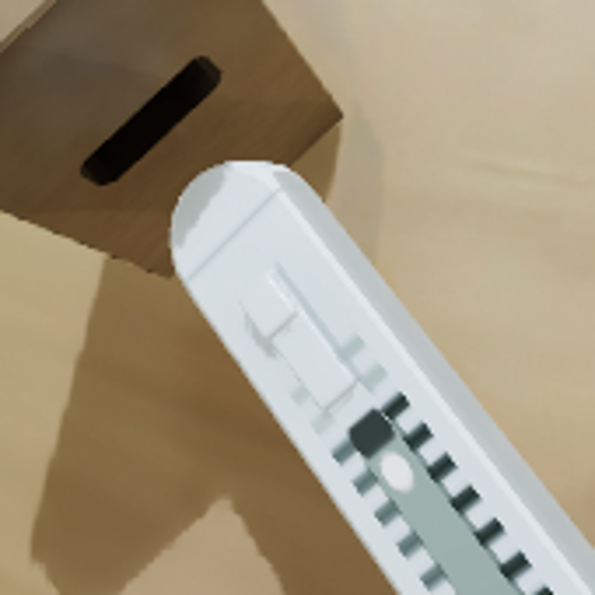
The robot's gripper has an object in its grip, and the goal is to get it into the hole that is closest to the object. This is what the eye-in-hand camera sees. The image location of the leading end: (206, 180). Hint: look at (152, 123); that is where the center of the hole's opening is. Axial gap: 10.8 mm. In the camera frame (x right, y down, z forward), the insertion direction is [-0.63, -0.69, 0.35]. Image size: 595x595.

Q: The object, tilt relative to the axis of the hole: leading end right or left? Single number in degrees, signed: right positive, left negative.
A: 5
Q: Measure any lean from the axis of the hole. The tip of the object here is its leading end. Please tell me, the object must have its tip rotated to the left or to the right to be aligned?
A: To the left.
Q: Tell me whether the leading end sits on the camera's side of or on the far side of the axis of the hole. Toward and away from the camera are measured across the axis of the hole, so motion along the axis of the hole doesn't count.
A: Far side
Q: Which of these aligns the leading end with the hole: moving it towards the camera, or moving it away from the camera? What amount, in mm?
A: 5 mm towards
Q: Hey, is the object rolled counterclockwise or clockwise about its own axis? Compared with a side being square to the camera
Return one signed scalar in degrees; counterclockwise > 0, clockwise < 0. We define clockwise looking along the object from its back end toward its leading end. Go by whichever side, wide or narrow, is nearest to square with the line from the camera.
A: 24
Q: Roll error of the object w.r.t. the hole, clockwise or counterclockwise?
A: Counterclockwise
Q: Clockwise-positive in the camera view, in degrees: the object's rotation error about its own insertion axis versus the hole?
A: -18°
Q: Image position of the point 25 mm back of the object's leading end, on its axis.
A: (302, 312)
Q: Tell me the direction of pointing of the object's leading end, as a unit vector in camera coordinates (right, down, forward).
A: [-0.57, -0.73, 0.37]
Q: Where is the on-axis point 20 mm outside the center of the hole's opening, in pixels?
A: (236, 218)
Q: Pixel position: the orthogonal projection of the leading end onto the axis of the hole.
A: (196, 173)
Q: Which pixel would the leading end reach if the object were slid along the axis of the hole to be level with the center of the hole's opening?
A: (163, 131)
